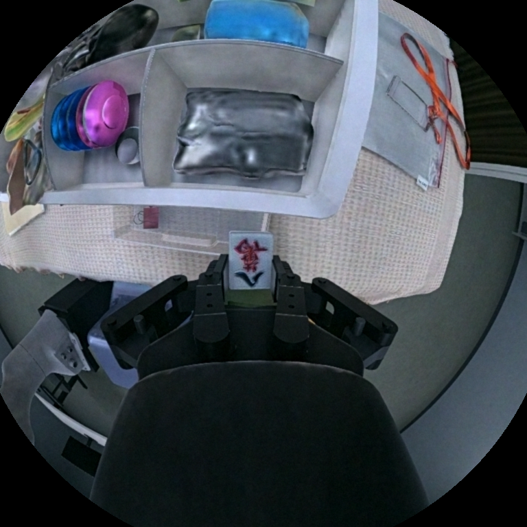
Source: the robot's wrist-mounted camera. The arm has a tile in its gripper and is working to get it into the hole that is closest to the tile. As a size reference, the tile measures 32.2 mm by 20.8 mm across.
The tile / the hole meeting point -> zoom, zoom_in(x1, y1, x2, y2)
zoom_in(180, 220, 320, 360)
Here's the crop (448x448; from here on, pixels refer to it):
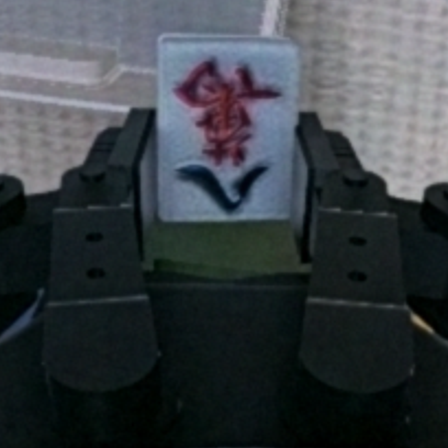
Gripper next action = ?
Swing the tile's back end 8° to the right and 11° toward the viewer, pivoting on its leading end. Twist it 8° clockwise, as seen from its back end. Then push it straight in.
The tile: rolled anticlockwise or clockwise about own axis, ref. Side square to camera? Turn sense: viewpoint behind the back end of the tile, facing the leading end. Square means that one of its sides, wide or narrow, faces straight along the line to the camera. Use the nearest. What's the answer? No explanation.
anticlockwise
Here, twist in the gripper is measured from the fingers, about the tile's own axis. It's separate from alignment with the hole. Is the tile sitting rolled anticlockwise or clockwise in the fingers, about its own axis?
anticlockwise
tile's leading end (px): (222, 209)
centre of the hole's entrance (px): (209, 288)
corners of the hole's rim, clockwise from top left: (153, 257), (270, 273), (272, 320), (142, 303)
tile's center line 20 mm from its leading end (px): (224, 129)
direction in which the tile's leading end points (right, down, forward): [-0.03, 0.98, 0.19]
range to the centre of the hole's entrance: 17.3 cm
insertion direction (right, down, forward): [-0.17, 0.91, 0.37]
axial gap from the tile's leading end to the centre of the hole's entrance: 0.0241 m
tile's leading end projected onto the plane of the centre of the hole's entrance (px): (210, 288)
